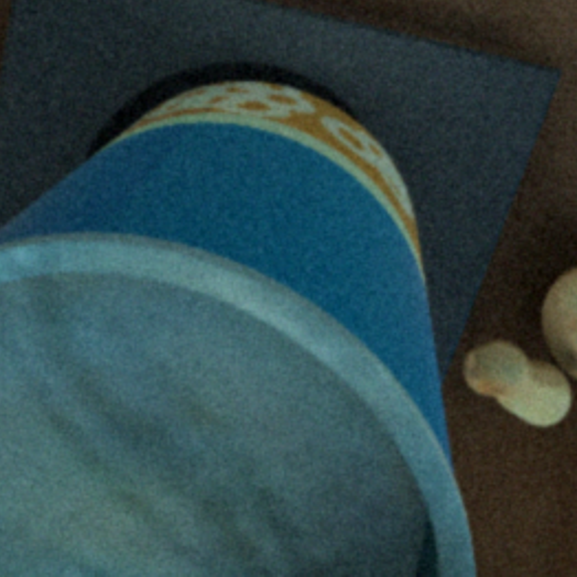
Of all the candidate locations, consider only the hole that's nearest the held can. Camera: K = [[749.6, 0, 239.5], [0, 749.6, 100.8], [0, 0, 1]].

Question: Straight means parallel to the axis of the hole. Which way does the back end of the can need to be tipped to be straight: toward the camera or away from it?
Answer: The back end needs to be tipped away from the camera.
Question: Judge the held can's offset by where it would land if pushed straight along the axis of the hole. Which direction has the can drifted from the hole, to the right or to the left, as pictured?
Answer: It has drifted to the right.
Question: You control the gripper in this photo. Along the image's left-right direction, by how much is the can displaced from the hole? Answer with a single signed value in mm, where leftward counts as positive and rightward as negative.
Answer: -2.0 mm
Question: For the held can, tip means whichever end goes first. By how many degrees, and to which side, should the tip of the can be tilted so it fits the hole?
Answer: 14° to the left
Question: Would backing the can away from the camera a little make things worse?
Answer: Yes
